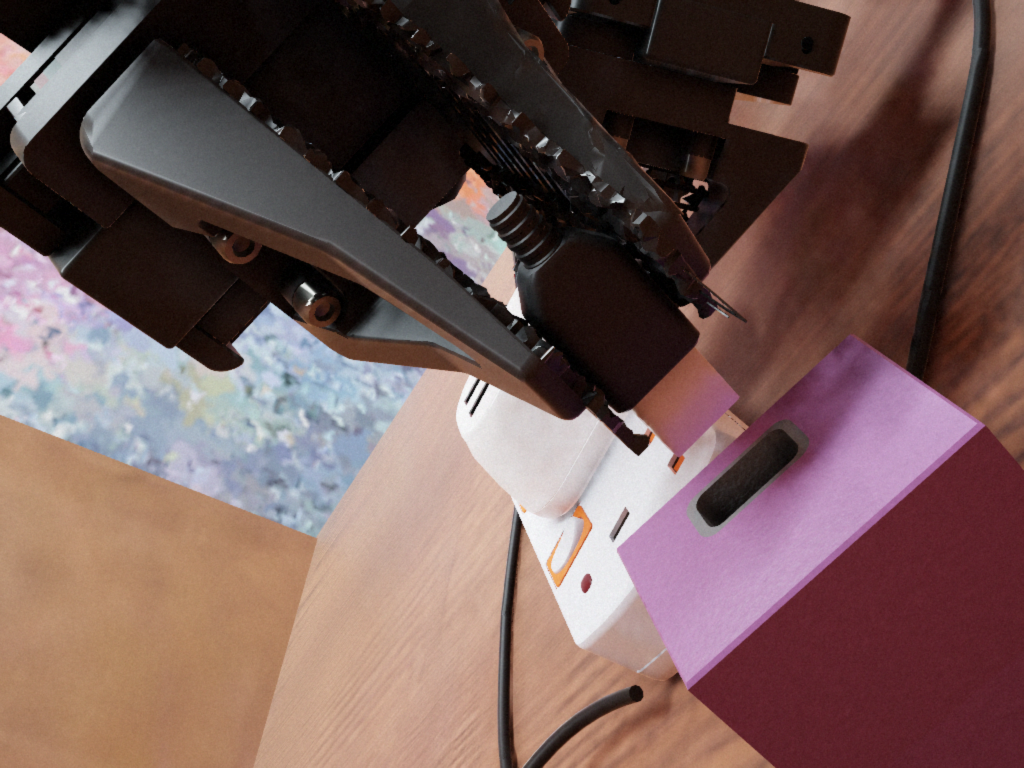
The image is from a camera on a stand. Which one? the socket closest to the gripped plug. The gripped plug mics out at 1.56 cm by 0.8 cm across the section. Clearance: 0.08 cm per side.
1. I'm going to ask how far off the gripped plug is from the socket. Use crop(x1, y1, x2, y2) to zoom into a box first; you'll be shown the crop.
crop(330, 70, 900, 640)
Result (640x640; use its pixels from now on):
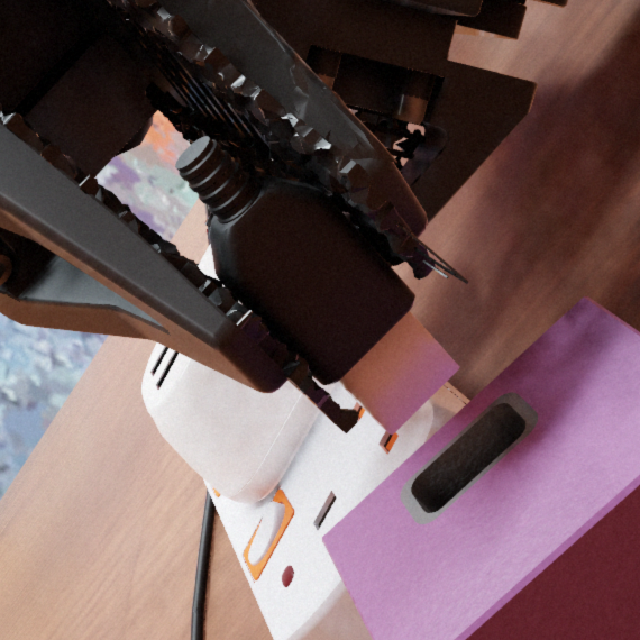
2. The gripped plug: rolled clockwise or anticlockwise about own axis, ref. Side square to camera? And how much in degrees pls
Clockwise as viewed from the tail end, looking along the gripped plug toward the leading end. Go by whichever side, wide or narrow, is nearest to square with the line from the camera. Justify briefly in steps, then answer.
Across its leading end, its midline runs from (384, 429) to (452, 361)
Square to the camera, that would run from (383, 427) to (454, 363)
So it's rolled about 5° anticlockwise
=> anticlockwise, 5 degrees
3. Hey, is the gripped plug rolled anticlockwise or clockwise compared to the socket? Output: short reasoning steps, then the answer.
Across its leading end, its midline runs from (384, 429) to (452, 361)
Matched to the socket, that would run from (382, 427) to (454, 363)
So it's rolled about 7° anticlockwise
=> anticlockwise
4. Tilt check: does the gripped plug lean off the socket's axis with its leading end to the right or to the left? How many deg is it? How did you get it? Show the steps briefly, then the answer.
Leading end at (418, 395)
30 mm back along its center line: (267, 232)
If it were straight, that would be at (259, 233)
The difference has a component of 6.1 px to the right
At about 8.6 px/mm, that's 6.1 / 8.6 = 0.7 mm
Its tail end leans asin(0.7 / 30) = 1° that way, so its leading end points to the left
=> left, 1 degree
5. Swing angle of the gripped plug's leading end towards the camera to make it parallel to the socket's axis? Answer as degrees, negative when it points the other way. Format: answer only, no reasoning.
3
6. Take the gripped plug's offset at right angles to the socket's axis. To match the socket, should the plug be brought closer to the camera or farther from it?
Farther
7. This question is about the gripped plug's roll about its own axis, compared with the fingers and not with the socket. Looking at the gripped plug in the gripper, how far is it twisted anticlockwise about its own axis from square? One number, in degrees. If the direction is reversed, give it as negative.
-2
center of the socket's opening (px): (467, 457)
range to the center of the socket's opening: 17.5 cm
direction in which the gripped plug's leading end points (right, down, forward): [0.65, 0.64, 0.40]
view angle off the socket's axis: 59 degrees
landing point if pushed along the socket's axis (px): (477, 455)
